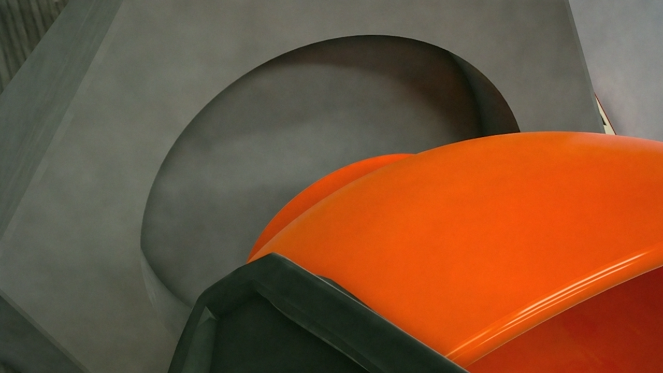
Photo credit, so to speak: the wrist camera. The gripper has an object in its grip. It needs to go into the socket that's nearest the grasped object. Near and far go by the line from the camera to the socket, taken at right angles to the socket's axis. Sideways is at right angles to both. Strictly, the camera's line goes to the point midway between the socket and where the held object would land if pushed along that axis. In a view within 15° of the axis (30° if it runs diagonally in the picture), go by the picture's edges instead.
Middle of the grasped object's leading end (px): (359, 252)
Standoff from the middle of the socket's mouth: 14.8 mm

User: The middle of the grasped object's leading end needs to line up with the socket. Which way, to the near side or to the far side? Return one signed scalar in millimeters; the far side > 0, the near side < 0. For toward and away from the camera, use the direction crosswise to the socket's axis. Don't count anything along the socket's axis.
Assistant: 6.0
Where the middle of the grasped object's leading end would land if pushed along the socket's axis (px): (334, 214)

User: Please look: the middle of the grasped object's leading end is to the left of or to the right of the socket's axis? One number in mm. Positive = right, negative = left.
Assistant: -0.3

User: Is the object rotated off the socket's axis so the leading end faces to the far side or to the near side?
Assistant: Near side

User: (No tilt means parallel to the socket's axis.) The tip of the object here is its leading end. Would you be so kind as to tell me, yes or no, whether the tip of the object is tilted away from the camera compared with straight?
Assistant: No
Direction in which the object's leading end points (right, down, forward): [-0.41, -0.62, 0.67]
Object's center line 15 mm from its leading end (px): (395, 309)
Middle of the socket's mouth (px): (348, 232)
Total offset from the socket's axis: 6.1 mm
